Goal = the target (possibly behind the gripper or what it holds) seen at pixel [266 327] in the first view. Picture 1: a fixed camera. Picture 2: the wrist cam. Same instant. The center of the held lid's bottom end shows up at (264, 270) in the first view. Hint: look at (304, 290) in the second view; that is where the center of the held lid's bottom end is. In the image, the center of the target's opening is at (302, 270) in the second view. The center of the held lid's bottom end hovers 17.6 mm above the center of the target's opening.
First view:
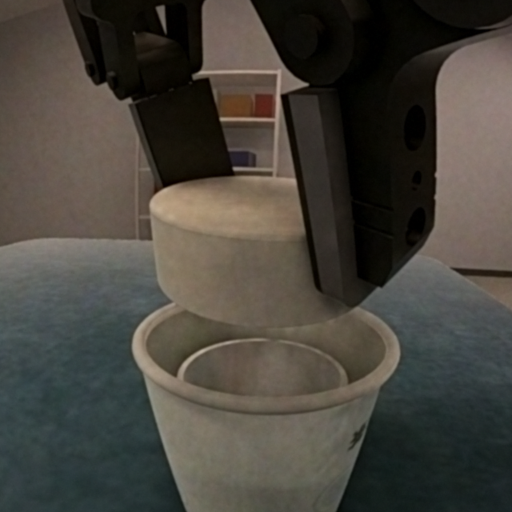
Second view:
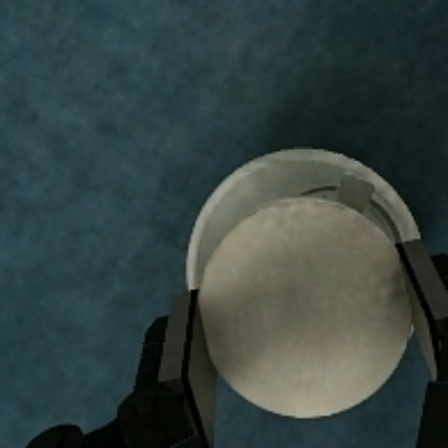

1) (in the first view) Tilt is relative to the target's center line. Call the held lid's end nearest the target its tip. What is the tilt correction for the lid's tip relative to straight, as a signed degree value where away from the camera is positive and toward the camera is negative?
-10.3°
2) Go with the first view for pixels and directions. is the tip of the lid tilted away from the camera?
yes
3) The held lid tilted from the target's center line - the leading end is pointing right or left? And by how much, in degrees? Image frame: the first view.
Left, 1.1 degrees
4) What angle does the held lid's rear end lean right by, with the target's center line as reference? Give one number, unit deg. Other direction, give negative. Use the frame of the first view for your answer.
+1.1
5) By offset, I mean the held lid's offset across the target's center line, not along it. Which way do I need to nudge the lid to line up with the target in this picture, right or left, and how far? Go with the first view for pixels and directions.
Right, 1 mm
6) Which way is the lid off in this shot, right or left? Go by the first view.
It's off to the left.
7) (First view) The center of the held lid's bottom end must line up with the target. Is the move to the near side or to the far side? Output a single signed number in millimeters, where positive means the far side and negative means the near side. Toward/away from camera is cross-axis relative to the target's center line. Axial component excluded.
+4
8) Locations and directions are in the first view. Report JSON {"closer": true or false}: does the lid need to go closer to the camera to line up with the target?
{"closer": false}
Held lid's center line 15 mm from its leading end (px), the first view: (267, 212)
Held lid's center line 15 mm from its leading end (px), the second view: (305, 304)
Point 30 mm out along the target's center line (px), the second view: (284, 285)
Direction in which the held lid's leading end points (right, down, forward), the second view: [0.01, 0.05, 1.00]
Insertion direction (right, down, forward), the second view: [0.17, 0.12, 0.98]
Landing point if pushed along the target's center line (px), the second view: (313, 281)
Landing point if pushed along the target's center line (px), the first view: (262, 334)
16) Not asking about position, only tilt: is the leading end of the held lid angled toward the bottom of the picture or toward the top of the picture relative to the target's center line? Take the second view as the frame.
Up
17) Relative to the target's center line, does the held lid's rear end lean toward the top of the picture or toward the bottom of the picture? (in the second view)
Down
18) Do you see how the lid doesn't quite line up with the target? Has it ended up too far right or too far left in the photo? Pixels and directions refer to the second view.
It's ended up too far right.
